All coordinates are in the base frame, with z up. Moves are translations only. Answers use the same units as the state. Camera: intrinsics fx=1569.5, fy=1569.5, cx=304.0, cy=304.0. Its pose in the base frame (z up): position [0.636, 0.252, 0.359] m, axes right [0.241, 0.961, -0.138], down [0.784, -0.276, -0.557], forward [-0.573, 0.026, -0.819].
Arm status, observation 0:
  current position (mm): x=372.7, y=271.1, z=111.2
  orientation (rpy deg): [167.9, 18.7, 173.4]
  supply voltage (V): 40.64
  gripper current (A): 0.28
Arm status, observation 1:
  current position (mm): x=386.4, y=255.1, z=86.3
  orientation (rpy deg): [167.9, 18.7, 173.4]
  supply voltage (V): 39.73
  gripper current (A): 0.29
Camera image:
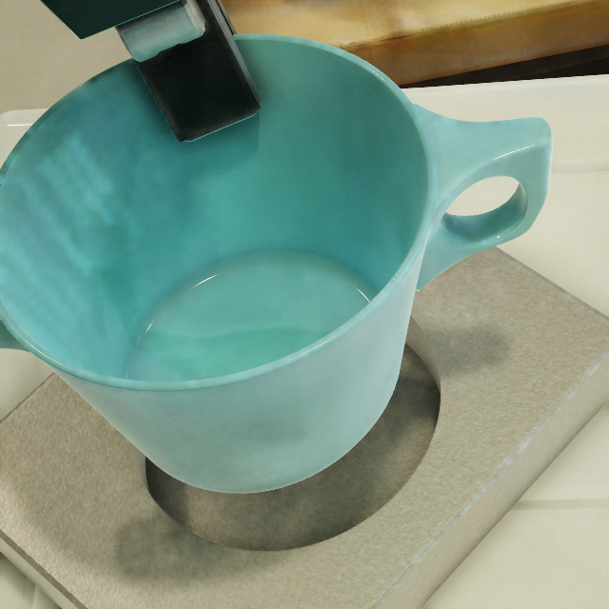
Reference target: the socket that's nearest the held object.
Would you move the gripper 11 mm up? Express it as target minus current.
x=0.0, y=0.0, z=11.0

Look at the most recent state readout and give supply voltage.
39.73 V

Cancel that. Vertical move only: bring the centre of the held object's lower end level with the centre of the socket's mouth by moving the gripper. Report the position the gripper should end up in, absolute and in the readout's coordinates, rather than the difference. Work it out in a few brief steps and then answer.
Now at x=386.4, y=255.1, z=86.3
Move by x=0.0, y=0.0, z=-12.3
x: 386.4 + 0.0 = 386.4
y: 255.1 + 0.0 = 255.1
z: 86.3 - 12.3 = 74.0
Final answer: x=386.4, y=255.1, z=74.0
